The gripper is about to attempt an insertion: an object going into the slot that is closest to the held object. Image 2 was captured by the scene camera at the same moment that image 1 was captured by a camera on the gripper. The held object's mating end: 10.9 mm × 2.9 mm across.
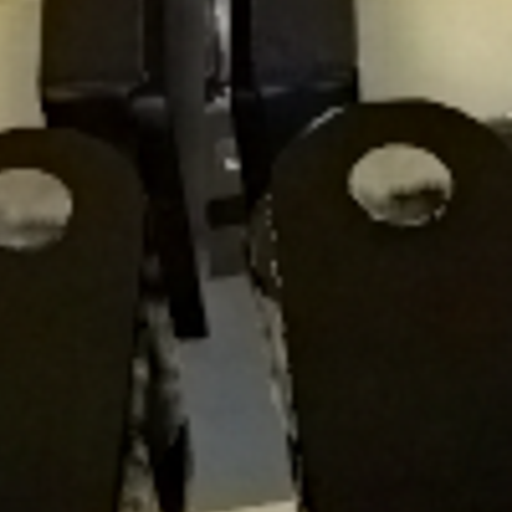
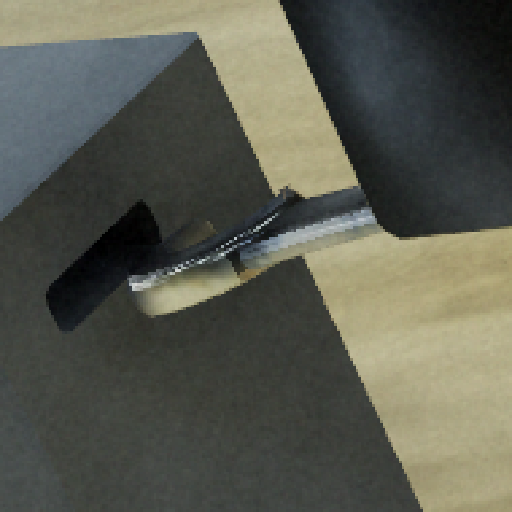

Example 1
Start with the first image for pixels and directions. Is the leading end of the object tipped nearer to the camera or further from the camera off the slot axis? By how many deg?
11° further

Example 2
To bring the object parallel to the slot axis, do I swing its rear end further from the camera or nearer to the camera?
Further
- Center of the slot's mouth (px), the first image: (271, 203)
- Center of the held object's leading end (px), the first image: (264, 162)
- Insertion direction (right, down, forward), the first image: [0.13, 0.83, 0.55]
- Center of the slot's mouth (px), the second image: (104, 267)
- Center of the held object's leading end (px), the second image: (158, 267)
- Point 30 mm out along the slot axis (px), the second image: (445, 255)
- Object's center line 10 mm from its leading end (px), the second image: (252, 242)
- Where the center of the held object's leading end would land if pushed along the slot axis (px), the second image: (103, 269)
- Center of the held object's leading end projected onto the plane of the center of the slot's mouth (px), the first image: (272, 202)
